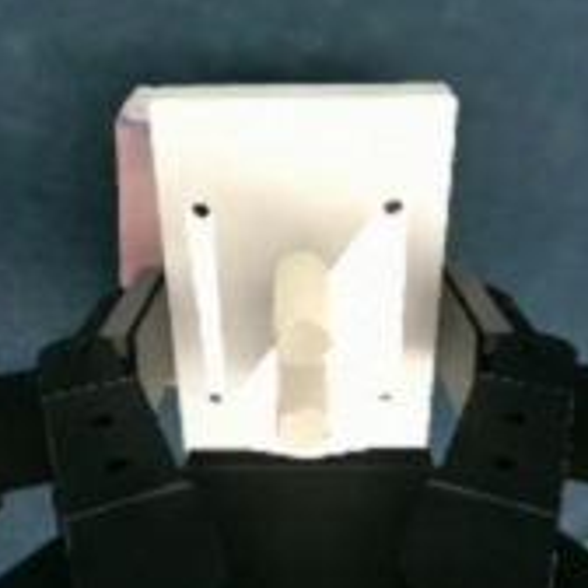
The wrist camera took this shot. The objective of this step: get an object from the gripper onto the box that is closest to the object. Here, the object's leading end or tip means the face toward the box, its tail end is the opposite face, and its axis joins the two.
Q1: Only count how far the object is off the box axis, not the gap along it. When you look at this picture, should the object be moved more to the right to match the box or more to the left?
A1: left
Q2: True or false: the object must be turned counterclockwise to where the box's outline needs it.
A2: False
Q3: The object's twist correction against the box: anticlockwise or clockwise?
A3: The twist correction is clockwise.
